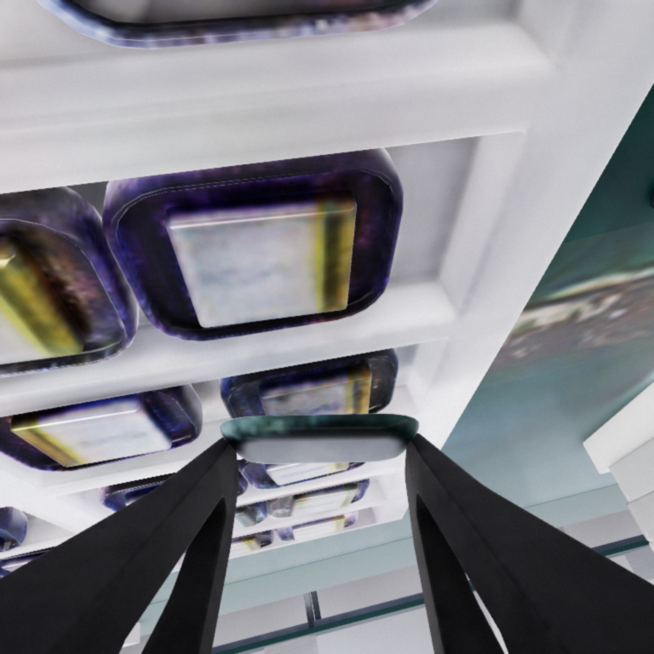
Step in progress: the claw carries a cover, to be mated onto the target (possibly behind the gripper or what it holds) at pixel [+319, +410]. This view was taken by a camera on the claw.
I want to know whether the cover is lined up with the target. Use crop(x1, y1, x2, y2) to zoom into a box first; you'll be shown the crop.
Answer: crop(200, 280, 500, 580)
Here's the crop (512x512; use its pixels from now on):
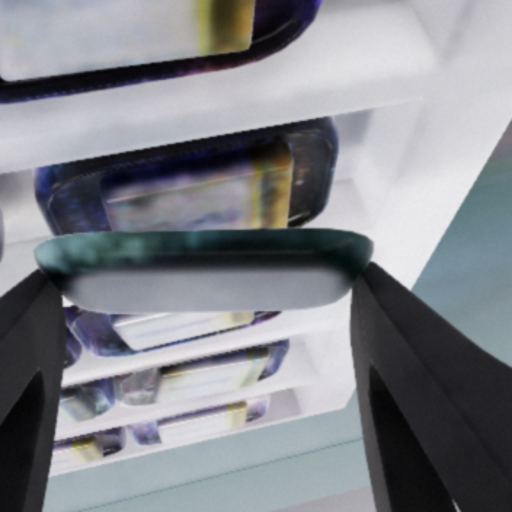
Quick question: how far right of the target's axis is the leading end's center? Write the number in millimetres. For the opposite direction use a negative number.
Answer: -1.2
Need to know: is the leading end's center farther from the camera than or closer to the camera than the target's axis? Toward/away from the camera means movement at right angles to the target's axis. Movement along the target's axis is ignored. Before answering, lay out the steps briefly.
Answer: Leading end at (205, 265), target at (204, 222)
Gap along the axis ≈ 9.4 mm
Pushed straight on, it lands at (193, 208)
Its miss has a component of 16.6 px closer to the camera
Scale that way ≈ 2.71 px/mm
Offset = 16.6 / 2.71 = 6.1 mm
So: Closer
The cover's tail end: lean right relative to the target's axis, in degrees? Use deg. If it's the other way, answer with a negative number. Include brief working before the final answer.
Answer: Leading end at (205, 265)
10 mm back along its center line: (206, 336)
If it were straight, that would be at (220, 332)
The difference has a component of 14.4 px left
At about 7.14 px/mm, that's 14.4 / 7.14 = 2.0 mm
Its tail end leans asin(2.0 / 10) = 12° that way, so its leading end points right
So: -12
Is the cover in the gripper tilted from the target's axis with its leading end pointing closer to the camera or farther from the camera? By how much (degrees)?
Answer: 8 degrees closer
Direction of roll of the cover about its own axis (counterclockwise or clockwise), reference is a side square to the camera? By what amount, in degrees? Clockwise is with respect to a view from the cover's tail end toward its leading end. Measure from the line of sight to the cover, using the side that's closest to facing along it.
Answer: 1 degree counterclockwise
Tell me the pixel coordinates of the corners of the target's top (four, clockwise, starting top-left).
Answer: (101, 205), (297, 164), (288, 237), (125, 273)
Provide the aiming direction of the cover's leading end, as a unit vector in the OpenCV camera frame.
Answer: [-0.02, -0.89, 0.45]
